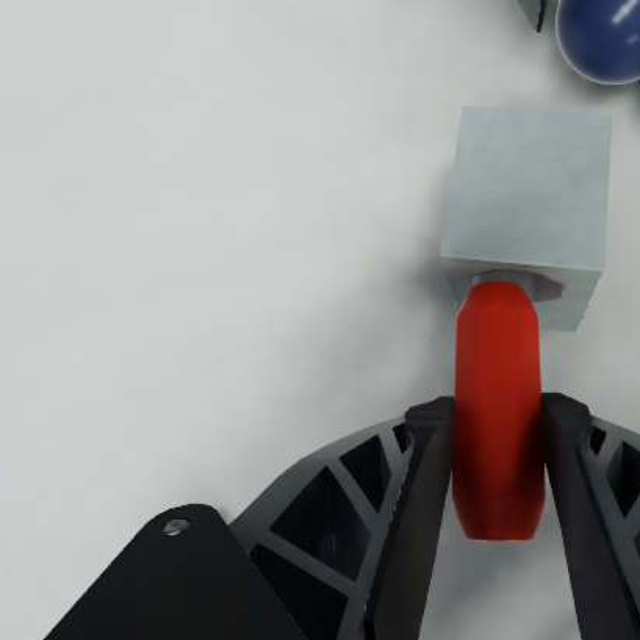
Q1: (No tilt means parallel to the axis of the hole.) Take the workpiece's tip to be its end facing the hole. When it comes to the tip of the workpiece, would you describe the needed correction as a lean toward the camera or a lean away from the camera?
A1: Toward

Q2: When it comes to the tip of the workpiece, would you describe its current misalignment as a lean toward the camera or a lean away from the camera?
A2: Away

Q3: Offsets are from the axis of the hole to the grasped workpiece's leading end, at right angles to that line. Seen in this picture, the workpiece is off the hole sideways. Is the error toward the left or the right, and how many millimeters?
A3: Toward the left, 4.5 mm

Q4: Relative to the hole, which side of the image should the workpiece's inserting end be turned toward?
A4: Right

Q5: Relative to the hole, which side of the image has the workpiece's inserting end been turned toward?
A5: Left

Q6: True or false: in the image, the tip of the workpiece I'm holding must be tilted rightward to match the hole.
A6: True
